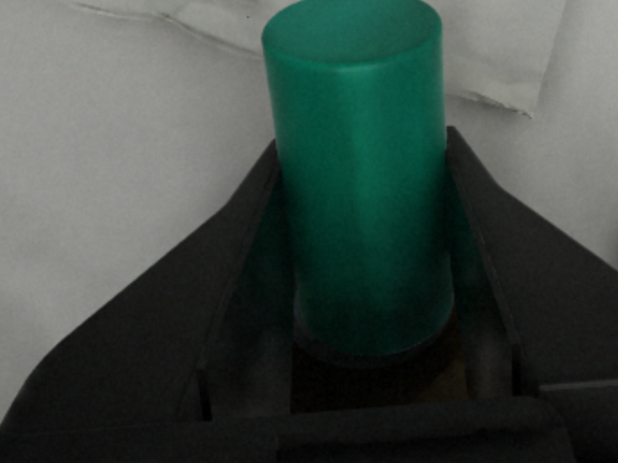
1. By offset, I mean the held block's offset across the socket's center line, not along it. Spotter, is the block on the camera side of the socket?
Yes

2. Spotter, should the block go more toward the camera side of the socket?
No

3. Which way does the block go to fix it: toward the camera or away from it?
Away from the camera, 7.9 mm.

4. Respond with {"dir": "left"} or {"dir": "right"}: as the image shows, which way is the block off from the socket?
{"dir": "right"}

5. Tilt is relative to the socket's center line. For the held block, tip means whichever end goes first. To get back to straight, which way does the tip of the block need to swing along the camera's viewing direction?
Away from the camera

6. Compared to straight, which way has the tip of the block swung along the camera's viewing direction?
Toward the camera
